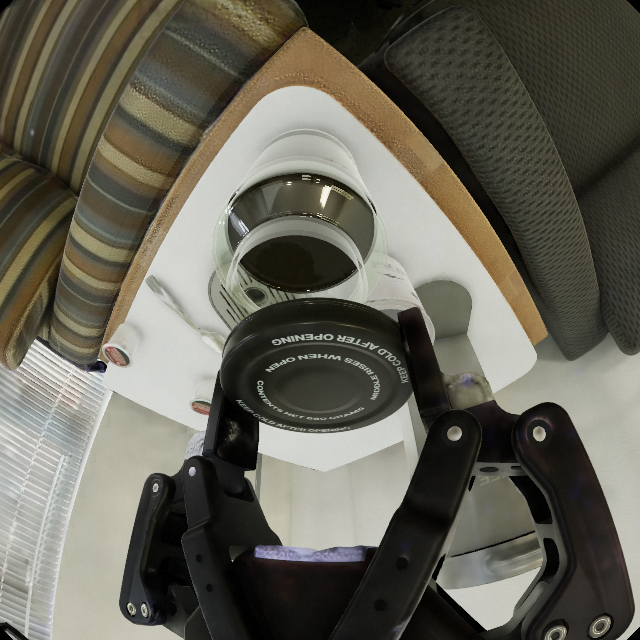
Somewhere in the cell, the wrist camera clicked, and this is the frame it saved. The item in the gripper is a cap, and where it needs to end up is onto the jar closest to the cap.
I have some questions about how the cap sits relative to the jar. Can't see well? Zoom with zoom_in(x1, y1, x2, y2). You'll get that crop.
zoom_in(170, 150, 470, 450)
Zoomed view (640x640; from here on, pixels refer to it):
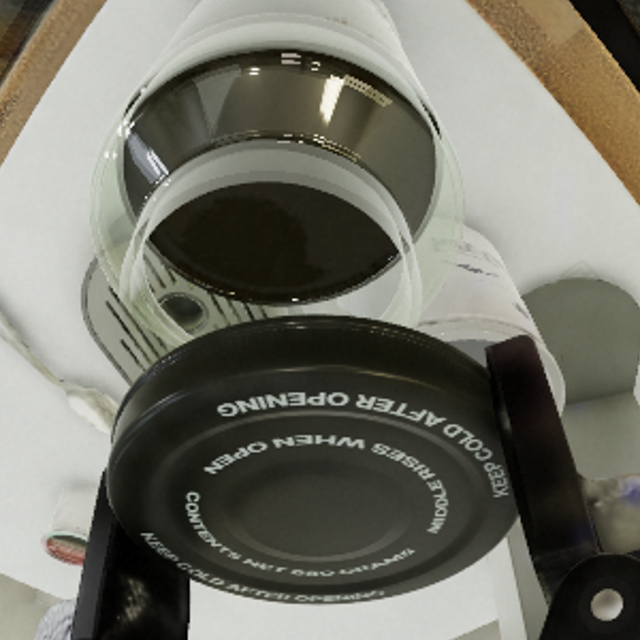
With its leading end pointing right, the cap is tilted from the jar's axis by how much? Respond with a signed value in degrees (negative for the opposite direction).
1
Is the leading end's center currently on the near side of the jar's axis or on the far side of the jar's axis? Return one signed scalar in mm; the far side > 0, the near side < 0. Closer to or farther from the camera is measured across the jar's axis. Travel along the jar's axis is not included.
5.5
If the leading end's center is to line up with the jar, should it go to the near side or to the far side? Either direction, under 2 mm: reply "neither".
near side
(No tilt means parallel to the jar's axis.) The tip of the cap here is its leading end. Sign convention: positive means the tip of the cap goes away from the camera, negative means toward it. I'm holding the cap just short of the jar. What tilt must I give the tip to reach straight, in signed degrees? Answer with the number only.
2
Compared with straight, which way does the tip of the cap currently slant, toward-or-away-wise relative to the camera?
Toward the camera
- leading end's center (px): x=317, y=469
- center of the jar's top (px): x=270, y=309
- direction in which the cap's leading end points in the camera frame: [0.00, -0.70, 0.71]
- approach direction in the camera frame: [-0.02, -0.68, 0.73]
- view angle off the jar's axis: 38°
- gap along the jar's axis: 35.3 mm
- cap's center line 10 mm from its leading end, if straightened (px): x=318, y=520
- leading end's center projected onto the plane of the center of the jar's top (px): x=313, y=331
